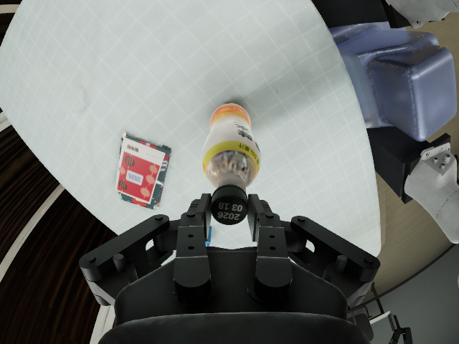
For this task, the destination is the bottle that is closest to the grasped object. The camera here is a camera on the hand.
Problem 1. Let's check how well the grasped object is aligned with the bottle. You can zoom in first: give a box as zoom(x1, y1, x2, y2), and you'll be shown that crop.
zoom(180, 160, 280, 260)
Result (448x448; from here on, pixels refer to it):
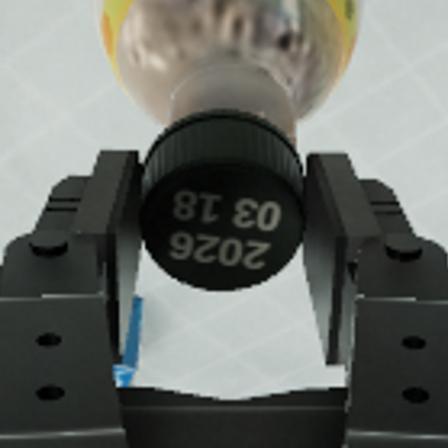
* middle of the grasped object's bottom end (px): (222, 180)
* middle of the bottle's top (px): (232, 161)
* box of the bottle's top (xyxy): [167, 110, 297, 208]
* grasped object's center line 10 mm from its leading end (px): (222, 209)
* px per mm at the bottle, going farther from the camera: 4.0
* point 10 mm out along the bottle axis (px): (233, 196)
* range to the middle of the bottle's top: 17.2 cm
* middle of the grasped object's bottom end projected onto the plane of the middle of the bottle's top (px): (222, 161)
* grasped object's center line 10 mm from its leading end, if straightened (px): (223, 216)
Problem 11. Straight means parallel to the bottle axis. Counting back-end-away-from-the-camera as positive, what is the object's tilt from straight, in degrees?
-9 degrees
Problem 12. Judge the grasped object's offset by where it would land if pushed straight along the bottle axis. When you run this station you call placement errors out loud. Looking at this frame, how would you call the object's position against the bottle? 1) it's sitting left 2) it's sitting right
1
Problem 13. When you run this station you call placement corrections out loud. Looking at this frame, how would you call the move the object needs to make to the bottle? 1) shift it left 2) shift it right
2
